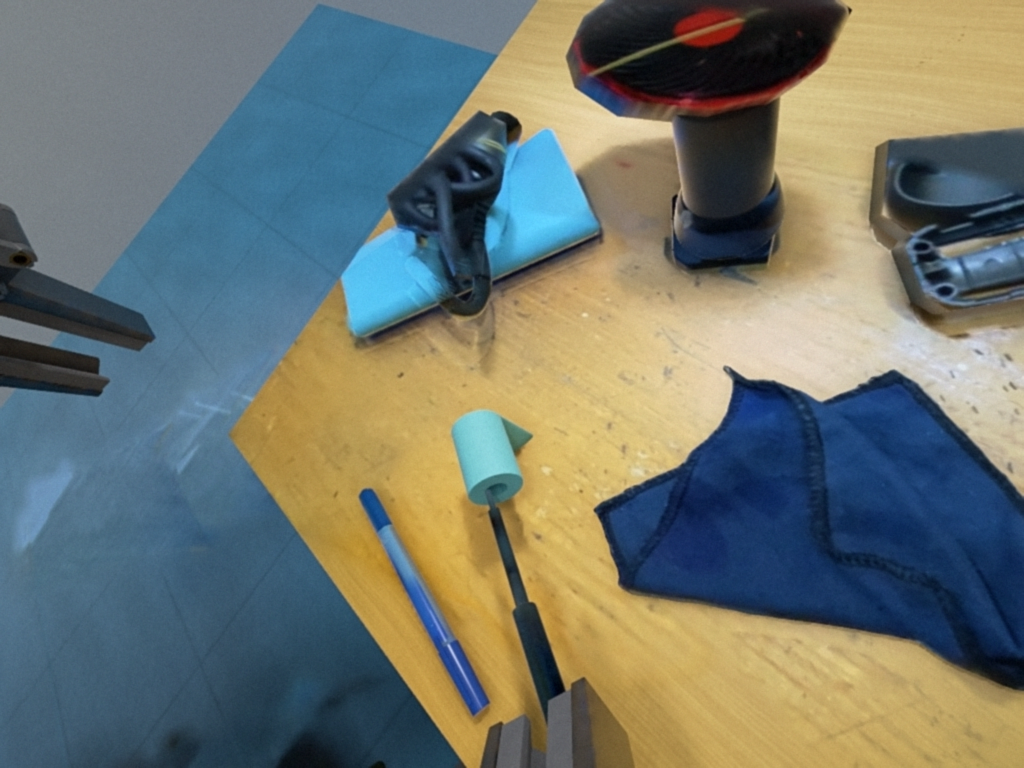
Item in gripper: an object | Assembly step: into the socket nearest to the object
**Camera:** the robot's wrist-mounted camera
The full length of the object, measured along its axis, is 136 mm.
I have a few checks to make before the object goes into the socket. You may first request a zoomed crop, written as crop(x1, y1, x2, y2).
crop(440, 450, 540, 550)
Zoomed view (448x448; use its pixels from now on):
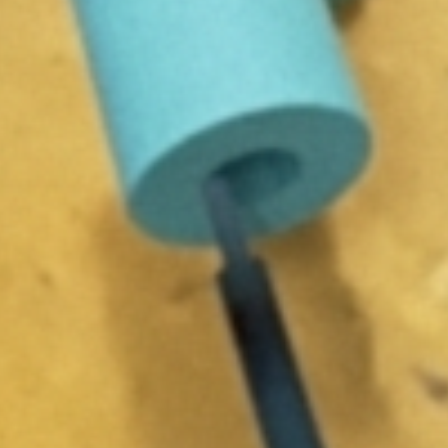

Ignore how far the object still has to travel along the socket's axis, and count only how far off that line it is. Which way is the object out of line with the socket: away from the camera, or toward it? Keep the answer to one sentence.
It is out of line toward the camera.

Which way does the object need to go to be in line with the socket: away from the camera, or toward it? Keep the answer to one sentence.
It needs to go away from the camera.

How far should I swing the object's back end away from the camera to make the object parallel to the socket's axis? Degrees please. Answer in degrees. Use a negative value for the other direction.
3

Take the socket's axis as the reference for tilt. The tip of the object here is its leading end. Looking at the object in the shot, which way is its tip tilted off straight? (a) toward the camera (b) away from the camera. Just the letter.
b

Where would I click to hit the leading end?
(213, 183)

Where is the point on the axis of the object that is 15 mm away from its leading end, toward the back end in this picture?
(261, 331)

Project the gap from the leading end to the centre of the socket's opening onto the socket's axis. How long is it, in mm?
1.5 mm

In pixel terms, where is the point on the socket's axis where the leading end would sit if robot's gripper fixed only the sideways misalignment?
(256, 192)

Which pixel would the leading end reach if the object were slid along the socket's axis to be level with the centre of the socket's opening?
(208, 168)
